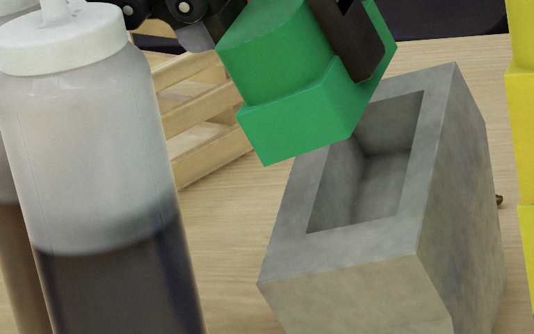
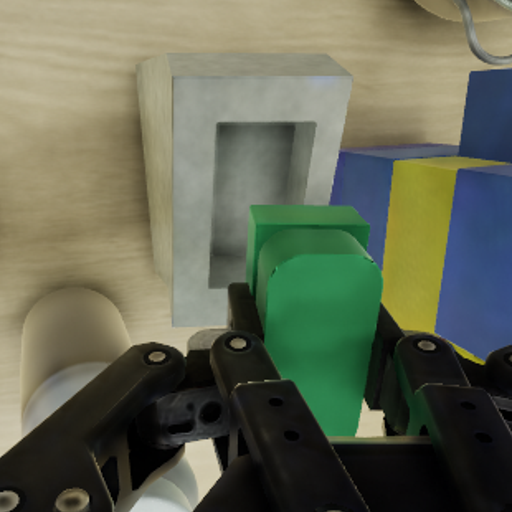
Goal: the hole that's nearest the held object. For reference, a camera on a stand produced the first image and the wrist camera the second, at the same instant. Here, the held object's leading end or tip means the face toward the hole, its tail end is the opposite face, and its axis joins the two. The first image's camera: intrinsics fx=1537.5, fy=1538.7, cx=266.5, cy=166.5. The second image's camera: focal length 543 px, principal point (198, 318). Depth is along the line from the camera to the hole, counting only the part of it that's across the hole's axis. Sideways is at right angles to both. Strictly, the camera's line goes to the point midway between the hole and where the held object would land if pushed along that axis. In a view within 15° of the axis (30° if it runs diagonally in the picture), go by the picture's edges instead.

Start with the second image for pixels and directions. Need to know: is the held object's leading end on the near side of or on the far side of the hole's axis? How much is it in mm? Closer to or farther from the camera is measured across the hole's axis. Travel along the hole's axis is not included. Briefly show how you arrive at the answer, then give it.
The second image: leading end at (292, 300), hole at (257, 213)
The first image: leading end at (333, 104), hole at (366, 159)
Let g be the gap along the axis, d the offset away from the second image's camera, and s the offset to the right in the second image
s ≈ -0.3 mm
In the second image it looks 30.3 mm out along the axis: 0.5 g + 0.87 d = 30.3
In the first image it looks 20.4 mm out along the axis: 0.83 g - 0.55 d - 0.02 s = 20.4
Solving: g = 34.5 mm, d = 15.0 mm
Answer: Far side, 15.0 mm
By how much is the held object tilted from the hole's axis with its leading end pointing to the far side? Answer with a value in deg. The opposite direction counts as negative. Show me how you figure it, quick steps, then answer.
If it were straight, the held object would be seen about 40° from end-on
It's seen about 27° from end-on
Its tail end leans 40 - 27 = 13° to the near side, so its leading end points to the far side
Answer: 13
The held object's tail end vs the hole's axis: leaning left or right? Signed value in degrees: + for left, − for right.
1
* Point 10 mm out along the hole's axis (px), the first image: (354, 137)
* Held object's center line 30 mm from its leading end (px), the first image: (289, 24)
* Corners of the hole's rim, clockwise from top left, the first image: (340, 110), (424, 89), (396, 215), (305, 234)
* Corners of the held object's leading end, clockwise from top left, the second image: (249, 204), (353, 205), (328, 382), (239, 381)
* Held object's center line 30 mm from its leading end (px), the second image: (309, 346)
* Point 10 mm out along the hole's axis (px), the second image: (263, 226)
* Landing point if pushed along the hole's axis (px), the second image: (269, 245)
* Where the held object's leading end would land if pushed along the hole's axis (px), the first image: (376, 183)
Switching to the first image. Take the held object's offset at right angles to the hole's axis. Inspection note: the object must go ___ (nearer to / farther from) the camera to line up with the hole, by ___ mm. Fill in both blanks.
Farther from, 15.0 mm
